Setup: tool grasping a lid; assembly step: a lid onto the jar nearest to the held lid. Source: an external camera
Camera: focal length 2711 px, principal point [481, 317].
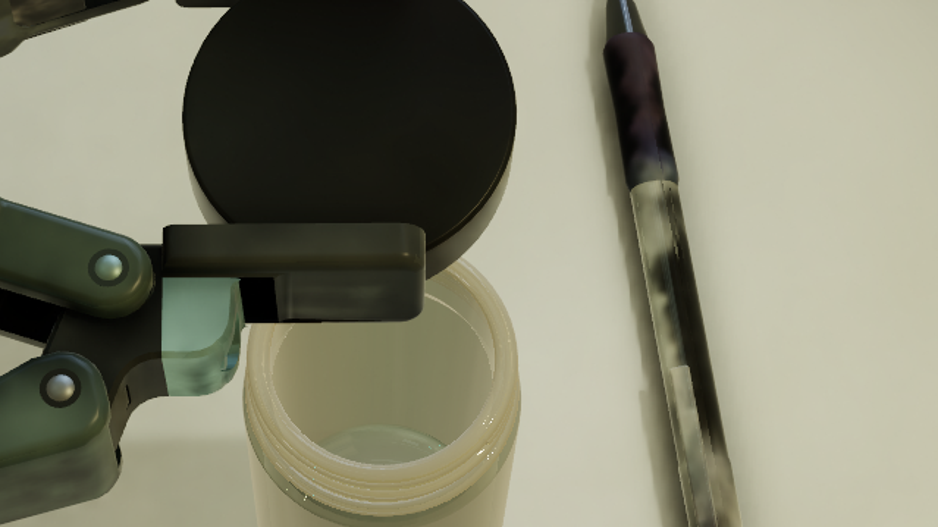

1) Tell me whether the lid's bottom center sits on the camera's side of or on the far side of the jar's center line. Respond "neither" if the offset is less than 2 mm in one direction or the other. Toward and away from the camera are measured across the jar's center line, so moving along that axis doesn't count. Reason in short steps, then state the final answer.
Bottom at [350, 145], jar at [382, 354]
Gap along the axis ≈ 27.4 mm
Pushed straight on, it lands at [351, 216]
Its miss has a component of 137.7 px away from the camera
Scale that way ≈ 5.69 px/mm
Offset = 137.7 / 5.69 = 24.2 mm
Answer: far side
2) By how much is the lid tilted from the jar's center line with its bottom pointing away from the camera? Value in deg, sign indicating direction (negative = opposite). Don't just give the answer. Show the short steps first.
If it were straight, the lid would be seen about 25° from end-on
It's seen about 24° from end-on
Its rear end leans 25 - 24 = 1° towards the camera, so its bottom points away from the camera
Answer: 1
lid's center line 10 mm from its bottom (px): [349, 118]
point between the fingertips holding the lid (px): [433, 108]
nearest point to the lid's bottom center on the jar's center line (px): [383, 290]
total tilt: 1 degree
